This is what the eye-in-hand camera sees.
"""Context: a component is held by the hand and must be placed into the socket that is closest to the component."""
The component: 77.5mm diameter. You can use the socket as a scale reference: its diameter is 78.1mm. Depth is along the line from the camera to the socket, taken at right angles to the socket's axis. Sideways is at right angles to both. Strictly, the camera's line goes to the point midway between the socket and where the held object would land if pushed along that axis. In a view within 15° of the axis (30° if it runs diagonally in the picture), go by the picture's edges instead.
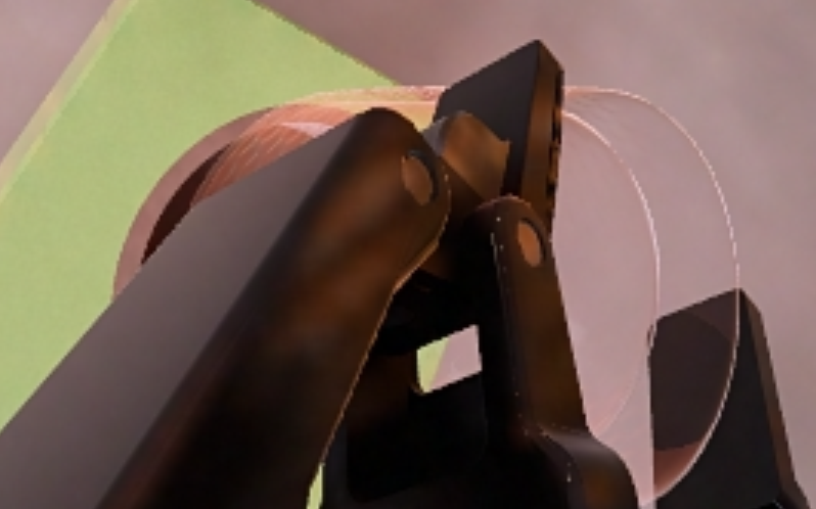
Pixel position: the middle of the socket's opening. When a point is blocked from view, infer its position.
(292, 270)

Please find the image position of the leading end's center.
(337, 257)

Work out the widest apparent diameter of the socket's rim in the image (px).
328

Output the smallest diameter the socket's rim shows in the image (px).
266

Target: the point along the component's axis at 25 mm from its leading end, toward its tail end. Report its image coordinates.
(394, 262)

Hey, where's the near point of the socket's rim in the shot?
(156, 222)

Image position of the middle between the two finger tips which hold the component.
(610, 184)

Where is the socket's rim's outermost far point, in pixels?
(408, 310)

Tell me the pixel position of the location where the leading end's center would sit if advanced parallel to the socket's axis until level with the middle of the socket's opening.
(285, 240)

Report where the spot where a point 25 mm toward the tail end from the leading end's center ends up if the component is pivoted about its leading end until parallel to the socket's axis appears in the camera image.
(383, 271)

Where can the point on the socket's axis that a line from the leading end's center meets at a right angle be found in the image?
(344, 291)

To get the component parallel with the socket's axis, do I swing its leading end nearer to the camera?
no

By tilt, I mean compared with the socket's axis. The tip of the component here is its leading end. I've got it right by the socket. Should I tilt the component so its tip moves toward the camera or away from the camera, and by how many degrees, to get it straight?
Tip away from the camera, 4.6°

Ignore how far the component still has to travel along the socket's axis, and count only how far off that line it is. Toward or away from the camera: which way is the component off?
Toward the camera

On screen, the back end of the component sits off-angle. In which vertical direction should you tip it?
Down

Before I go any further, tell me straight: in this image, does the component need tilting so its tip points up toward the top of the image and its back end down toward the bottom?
Yes

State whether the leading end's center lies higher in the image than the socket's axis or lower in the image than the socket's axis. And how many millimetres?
6 mm higher

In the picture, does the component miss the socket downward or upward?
It misses upward in the picture.
